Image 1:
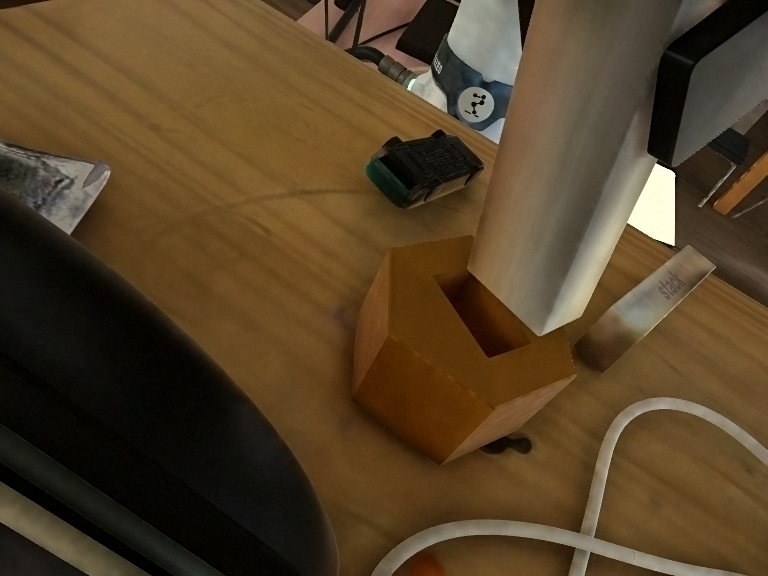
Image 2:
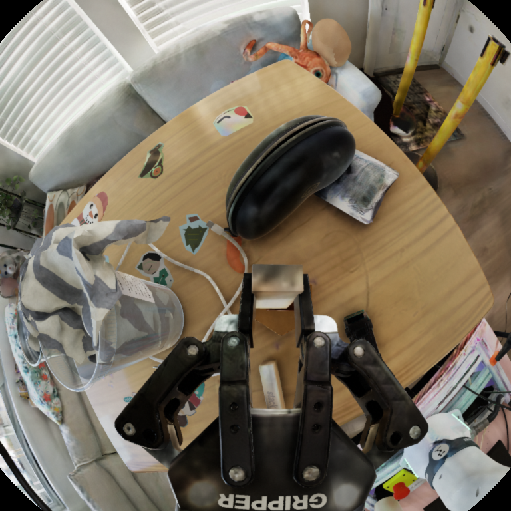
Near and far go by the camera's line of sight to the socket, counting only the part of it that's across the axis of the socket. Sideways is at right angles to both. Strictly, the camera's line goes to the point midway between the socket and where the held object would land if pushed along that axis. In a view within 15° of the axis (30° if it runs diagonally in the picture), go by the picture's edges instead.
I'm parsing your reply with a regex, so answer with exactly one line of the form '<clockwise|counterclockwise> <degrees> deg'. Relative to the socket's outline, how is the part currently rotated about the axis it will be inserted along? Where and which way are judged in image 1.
counterclockwise 1.9 deg

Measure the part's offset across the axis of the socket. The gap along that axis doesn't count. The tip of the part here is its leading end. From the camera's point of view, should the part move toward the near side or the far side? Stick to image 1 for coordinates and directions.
Toward the far side.

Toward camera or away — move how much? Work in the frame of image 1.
4.8 mm away from the camera.

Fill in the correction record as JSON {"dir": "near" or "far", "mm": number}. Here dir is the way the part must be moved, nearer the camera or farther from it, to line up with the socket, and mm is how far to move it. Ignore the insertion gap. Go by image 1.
{"dir": "far", "mm": 4.8}

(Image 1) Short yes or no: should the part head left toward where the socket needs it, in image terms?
Yes

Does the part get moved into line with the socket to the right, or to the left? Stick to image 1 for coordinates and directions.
left

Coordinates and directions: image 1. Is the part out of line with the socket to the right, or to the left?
right

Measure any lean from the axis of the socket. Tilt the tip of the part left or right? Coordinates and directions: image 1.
Left
